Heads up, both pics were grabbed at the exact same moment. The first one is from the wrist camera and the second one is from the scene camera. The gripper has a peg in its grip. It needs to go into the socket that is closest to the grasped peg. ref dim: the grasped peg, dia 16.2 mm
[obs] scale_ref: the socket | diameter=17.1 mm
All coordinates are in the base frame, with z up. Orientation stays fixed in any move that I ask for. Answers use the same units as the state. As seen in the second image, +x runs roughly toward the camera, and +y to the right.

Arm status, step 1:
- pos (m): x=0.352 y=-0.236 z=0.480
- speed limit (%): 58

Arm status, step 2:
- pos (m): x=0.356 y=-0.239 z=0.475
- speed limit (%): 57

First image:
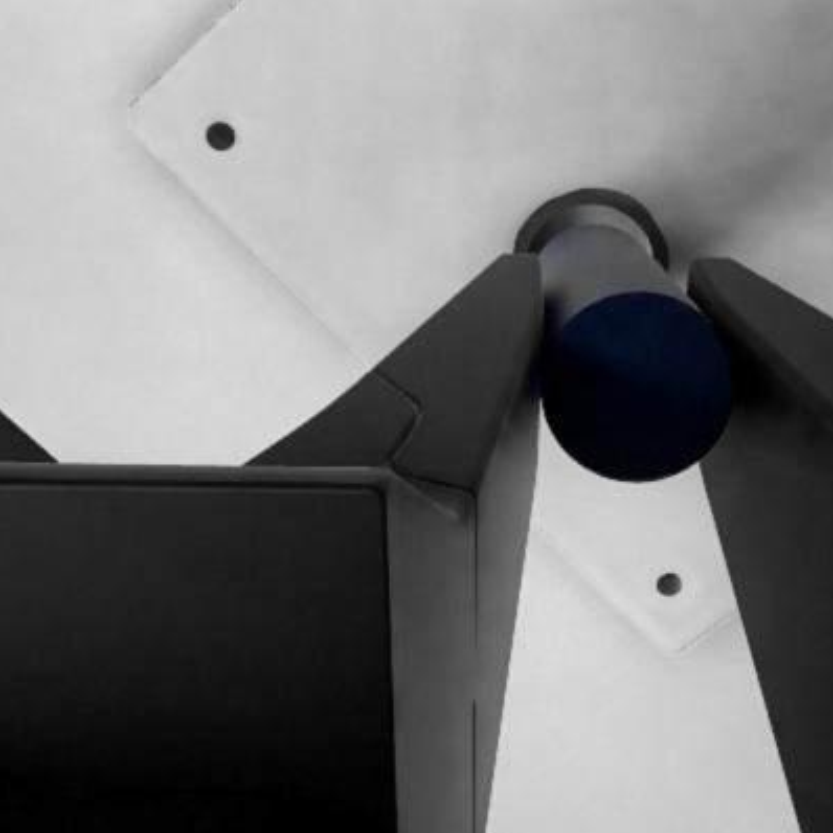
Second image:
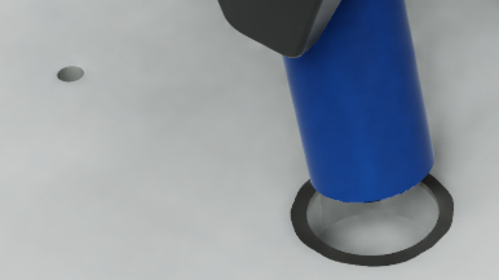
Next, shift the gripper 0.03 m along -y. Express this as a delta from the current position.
x=0.000 y=-0.030 z=0.000
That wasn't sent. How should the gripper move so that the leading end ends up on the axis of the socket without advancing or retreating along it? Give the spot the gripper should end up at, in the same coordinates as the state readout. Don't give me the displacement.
x=0.356 y=-0.239 z=0.475
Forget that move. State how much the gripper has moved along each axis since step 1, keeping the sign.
x=0.004 y=-0.003 z=-0.005
